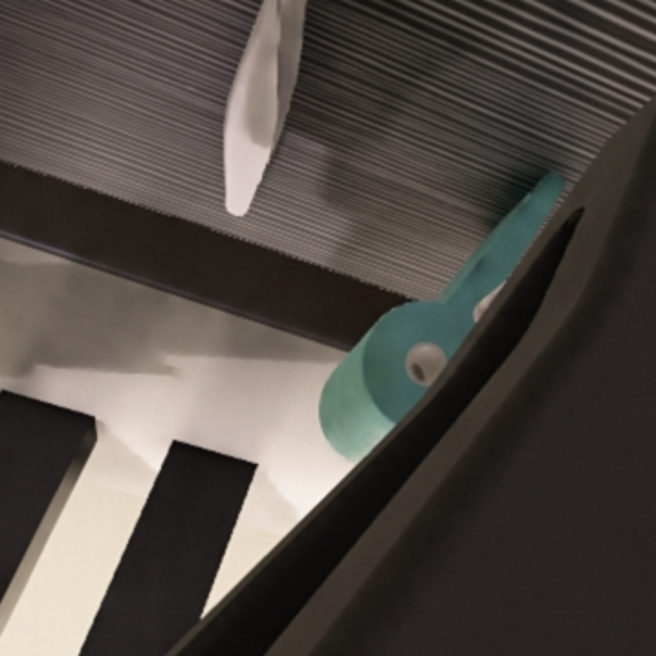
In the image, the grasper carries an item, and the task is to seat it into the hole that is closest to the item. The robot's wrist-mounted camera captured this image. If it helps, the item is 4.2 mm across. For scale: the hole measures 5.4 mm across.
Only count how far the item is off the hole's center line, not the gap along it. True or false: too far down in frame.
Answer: False

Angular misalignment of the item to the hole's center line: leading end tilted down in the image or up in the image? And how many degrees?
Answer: Hard to tell from this view: probably between 20 degrees up and 23 degrees down. I'd look again from closer, or from another side.

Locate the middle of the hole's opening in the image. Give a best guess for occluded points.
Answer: (426, 363)

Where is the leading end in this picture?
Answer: (486, 316)

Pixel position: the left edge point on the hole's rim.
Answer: (409, 362)

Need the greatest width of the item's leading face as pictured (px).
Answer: 31 px

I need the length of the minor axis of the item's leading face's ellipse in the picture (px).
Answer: 28 px

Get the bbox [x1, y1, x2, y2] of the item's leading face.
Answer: [472, 300, 501, 331]

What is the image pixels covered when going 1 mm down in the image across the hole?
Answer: 6.6

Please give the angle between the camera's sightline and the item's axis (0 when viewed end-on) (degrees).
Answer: 25 degrees

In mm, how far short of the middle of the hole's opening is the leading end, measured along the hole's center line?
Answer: 22.0 mm

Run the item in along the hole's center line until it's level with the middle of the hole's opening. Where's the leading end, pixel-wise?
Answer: (438, 355)

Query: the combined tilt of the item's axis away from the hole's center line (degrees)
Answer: 1 degree
